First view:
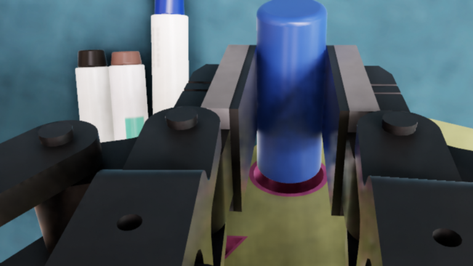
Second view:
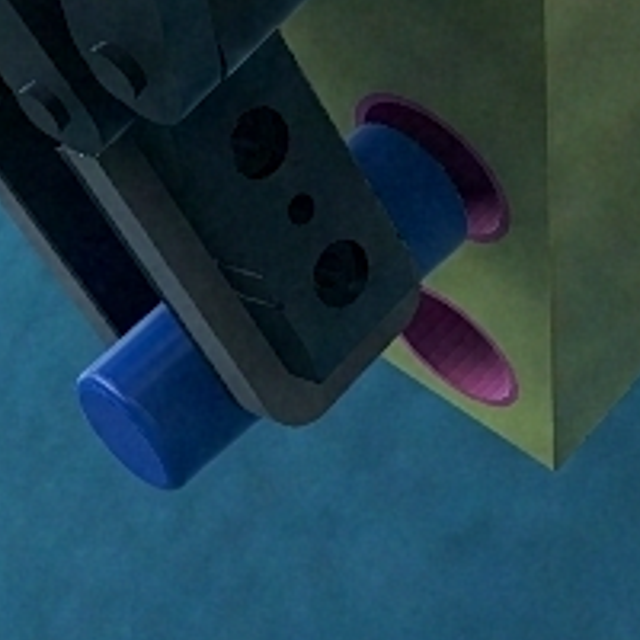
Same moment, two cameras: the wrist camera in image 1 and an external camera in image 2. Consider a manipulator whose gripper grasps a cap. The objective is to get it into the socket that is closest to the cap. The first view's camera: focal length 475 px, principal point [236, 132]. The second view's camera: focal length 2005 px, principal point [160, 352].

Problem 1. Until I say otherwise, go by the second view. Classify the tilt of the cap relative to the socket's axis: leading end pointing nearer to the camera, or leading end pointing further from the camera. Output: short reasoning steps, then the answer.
Leading end at [409, 186]
30 mm back along its center line: [212, 359]
If it were straight, that would be at [225, 378]
The difference has a component of 4.1 px nearer to the camera
At about 2.91 px/mm, that's 4.1 / 2.91 = 1.4 mm
Its rear end leans asin(1.4 / 30) = 3° that way, so its leading end points further from the camera
So: Further
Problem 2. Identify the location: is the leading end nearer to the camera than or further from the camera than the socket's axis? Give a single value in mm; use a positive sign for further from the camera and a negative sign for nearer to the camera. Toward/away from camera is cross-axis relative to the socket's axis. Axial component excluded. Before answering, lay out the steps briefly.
The second view: leading end at [409, 186], socket at [431, 169]
The first view: leading end at [288, 163], socket at [288, 172]
Let g be the gap along the axis, d the offset away from the second view's camera, and s the offset to the right in the second view
s ≈ -0.4 mm
In the second view it looks 2.9 mm out along the axis: 0.9 g + 0.43 d = 2.9
In the first view it looks 0.1 mm across the axis (right is positive): 0.84 d - 0.54 s = 0.1
Solving: g = 3.3 mm, d = -0.1 mm
So: -0.1
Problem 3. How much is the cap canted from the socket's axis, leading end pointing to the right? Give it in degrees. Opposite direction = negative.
4
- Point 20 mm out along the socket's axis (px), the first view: [289, 106]
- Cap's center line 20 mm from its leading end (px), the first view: [289, 98]
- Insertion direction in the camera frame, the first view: [0.04, 0.87, 0.49]
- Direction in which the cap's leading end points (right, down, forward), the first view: [0.05, 0.83, 0.56]
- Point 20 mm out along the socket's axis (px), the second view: [311, 294]
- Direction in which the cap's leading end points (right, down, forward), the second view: [0.71, -0.62, 0.33]
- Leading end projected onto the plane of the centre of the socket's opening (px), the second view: [429, 166]
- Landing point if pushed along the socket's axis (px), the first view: [288, 173]
